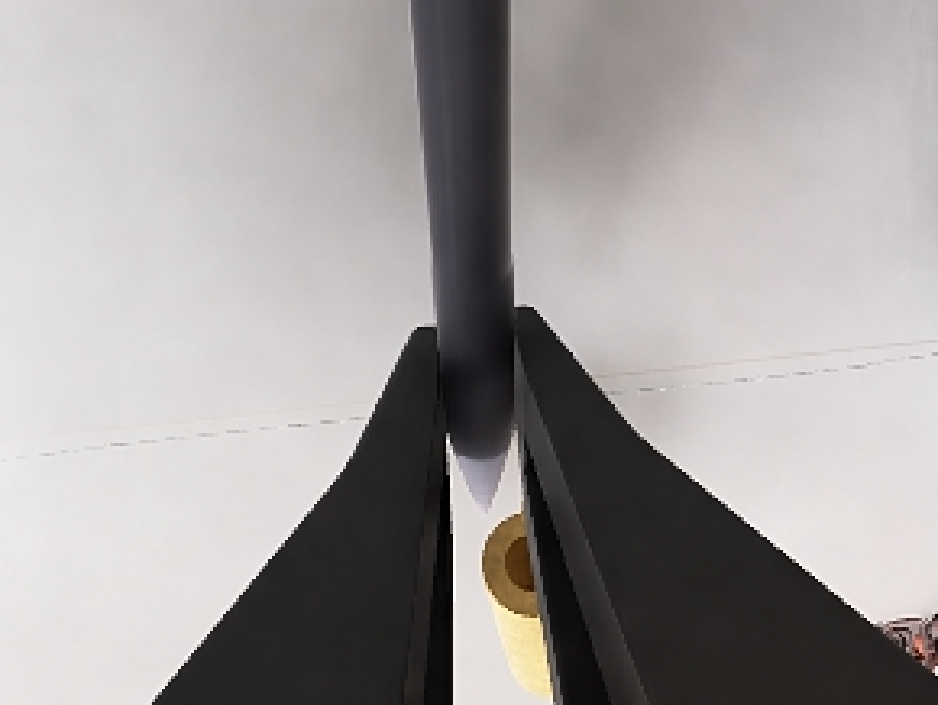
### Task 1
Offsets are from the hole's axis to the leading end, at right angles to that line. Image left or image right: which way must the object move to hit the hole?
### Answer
Image right

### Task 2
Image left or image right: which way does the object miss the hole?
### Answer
Image left

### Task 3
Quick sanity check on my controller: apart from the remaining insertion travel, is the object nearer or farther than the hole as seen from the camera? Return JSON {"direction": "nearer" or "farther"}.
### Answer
{"direction": "farther"}

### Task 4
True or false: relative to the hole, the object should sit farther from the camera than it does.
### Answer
False

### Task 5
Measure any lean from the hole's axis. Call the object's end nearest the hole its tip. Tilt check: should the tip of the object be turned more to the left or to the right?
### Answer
right

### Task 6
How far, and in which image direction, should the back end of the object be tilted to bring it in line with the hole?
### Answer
5.5° to the left

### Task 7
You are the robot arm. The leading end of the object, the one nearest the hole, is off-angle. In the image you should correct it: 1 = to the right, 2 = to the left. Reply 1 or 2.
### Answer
1
